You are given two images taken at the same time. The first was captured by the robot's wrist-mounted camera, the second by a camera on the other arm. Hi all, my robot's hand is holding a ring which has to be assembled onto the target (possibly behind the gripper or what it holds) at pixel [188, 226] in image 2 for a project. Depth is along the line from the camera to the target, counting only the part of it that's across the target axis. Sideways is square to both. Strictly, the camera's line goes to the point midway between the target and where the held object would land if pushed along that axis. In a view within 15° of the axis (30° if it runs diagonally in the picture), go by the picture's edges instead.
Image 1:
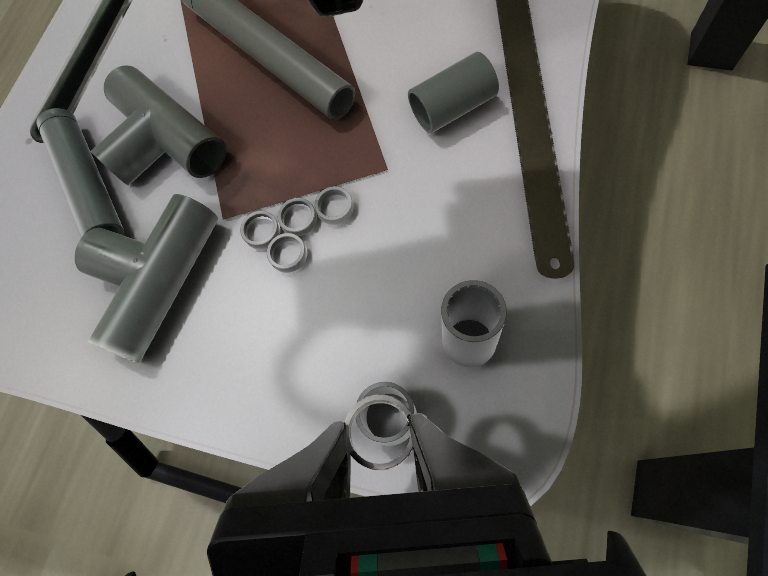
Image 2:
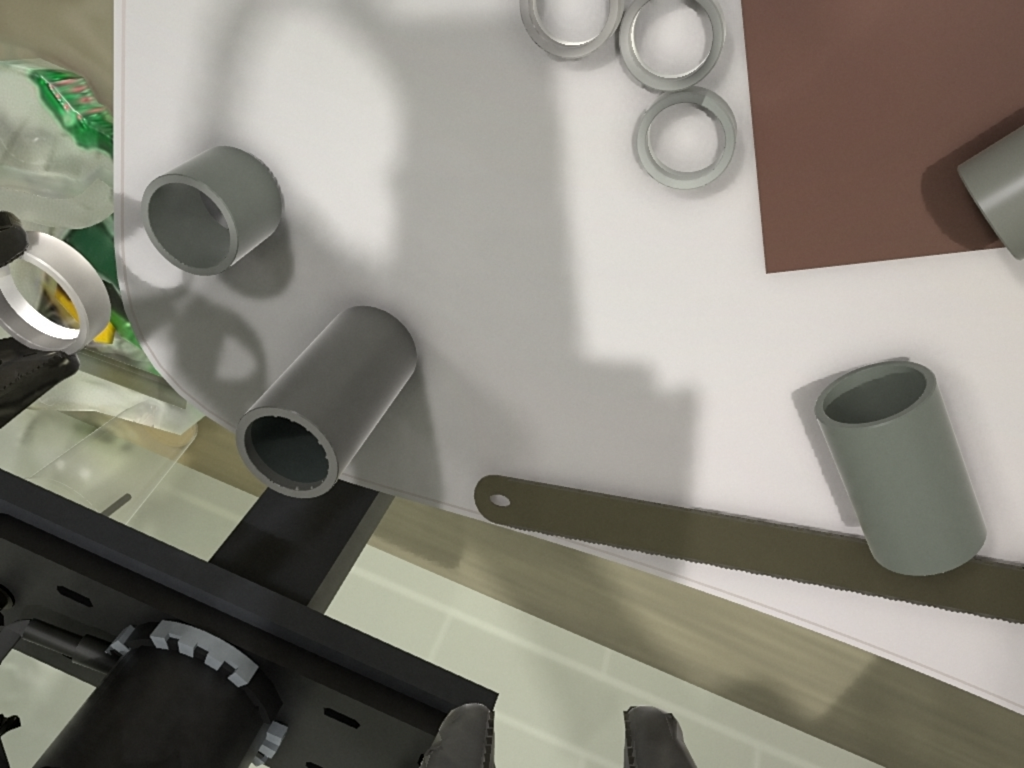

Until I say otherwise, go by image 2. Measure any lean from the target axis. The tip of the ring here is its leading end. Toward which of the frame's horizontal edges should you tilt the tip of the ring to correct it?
Toward the bottom edge
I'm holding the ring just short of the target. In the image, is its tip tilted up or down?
Up
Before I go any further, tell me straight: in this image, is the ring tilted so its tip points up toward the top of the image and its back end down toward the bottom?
Yes
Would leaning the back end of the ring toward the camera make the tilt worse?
No
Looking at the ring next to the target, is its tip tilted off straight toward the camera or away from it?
Its tip is tilted off toward the camera.
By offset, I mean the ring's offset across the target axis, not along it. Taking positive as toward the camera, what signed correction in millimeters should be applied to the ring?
+11.0 mm
